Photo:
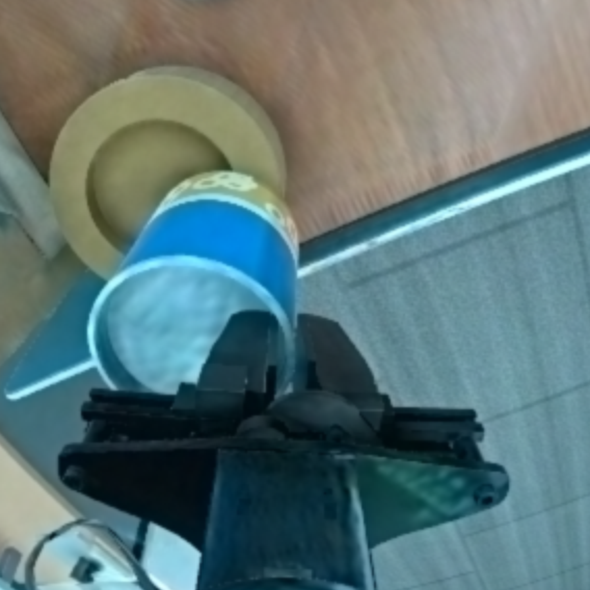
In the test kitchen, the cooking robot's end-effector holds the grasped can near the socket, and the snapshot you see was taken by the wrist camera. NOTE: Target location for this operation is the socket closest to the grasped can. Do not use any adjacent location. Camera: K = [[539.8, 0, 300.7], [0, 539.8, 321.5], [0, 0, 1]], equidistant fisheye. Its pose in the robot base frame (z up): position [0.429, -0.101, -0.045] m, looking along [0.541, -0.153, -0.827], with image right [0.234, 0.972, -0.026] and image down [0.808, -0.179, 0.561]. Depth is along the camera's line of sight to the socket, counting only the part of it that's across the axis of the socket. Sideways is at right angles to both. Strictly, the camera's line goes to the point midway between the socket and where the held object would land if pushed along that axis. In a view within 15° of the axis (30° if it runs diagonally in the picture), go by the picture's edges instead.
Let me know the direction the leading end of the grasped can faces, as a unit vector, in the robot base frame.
[0.00, -0.01, -1.00]

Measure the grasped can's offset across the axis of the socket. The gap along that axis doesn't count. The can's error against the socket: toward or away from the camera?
Away

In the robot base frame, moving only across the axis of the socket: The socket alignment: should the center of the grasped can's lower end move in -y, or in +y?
-y

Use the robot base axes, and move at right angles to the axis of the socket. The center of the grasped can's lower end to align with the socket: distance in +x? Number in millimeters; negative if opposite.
-25.2

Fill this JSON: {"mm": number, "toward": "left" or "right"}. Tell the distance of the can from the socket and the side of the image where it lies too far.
{"mm": 33.1, "toward": "right"}

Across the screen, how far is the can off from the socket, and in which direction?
33.1 mm to the right
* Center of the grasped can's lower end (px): (224, 241)
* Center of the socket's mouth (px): (159, 197)
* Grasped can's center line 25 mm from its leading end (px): (215, 269)
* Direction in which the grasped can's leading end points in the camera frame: [0.02, -0.56, 0.83]
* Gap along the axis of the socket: 2.7 mm
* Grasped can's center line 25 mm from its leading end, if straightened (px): (215, 269)
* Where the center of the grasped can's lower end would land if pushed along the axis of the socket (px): (225, 238)
